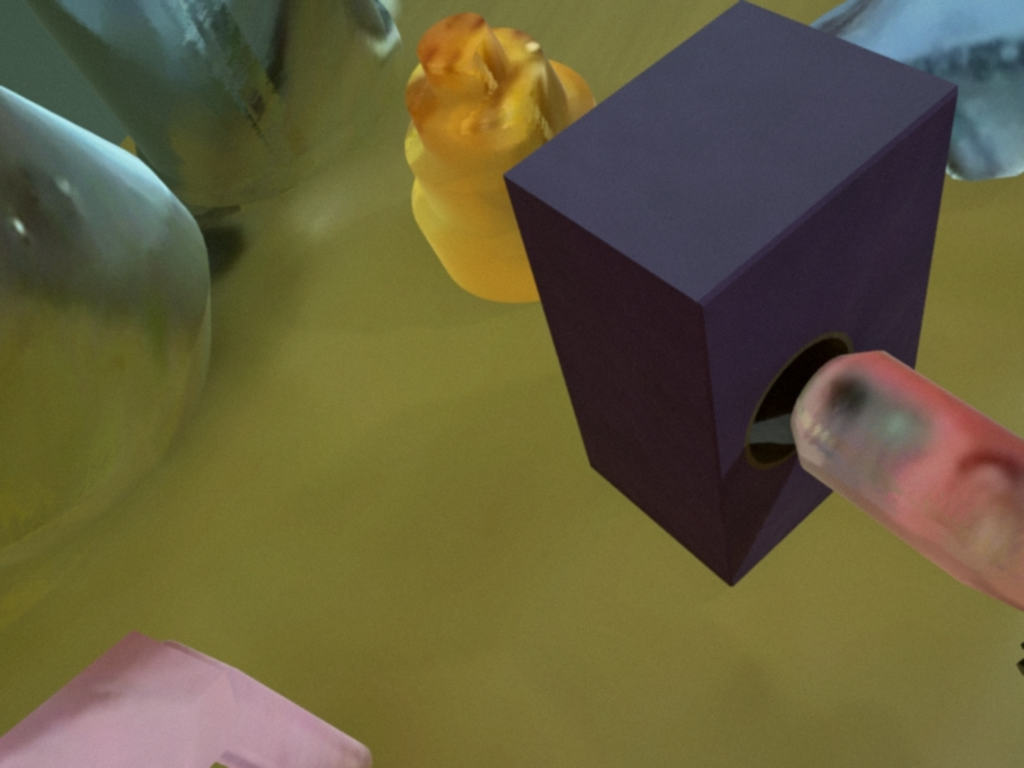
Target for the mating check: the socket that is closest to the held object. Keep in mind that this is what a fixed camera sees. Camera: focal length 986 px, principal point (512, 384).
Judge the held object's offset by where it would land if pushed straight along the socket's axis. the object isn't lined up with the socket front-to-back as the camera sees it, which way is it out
forward, toward the camera
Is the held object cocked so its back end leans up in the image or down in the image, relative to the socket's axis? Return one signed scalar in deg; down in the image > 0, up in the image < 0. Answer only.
1
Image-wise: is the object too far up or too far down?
Too far up
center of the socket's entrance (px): (800, 401)
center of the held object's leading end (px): (821, 394)
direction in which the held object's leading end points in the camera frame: [-0.60, -0.54, 0.58]
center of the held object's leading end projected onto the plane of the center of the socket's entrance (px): (805, 384)
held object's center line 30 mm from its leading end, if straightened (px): (992, 508)
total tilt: 1°
